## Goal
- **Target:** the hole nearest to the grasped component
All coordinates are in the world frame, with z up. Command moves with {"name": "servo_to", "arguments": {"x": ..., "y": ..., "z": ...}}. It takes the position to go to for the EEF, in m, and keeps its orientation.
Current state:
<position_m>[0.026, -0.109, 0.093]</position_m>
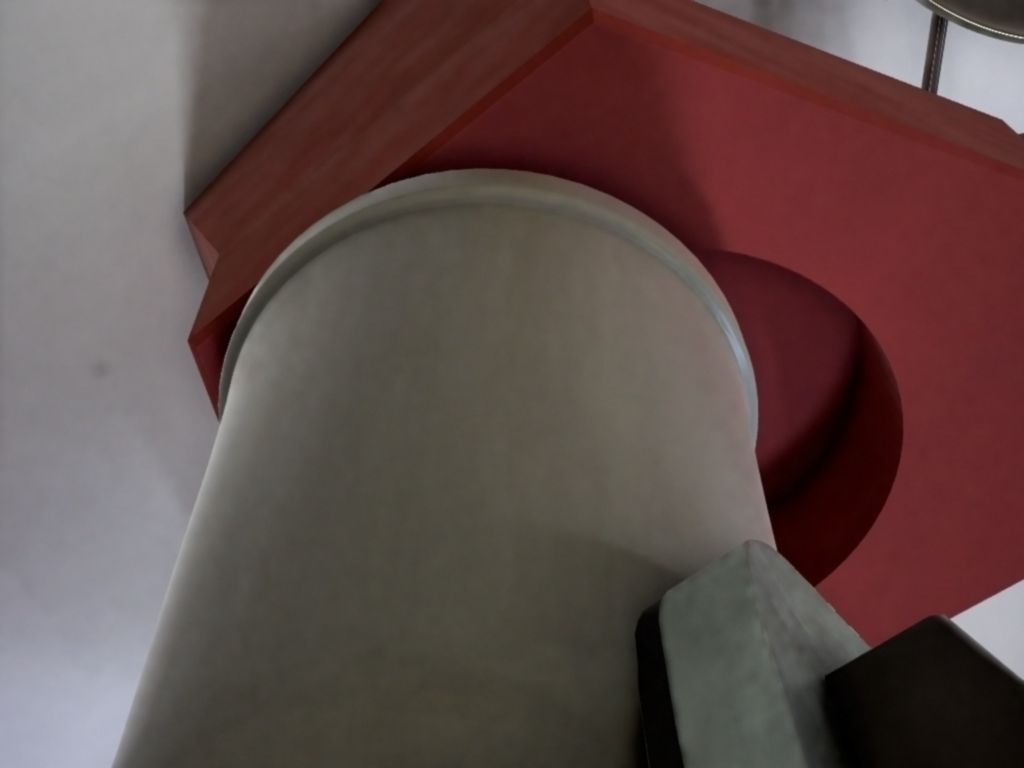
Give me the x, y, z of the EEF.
[0.026, -0.109, 0.093]
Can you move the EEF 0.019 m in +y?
{"name": "servo_to", "arguments": {"x": 0.026, "y": -0.090, "z": 0.093}}
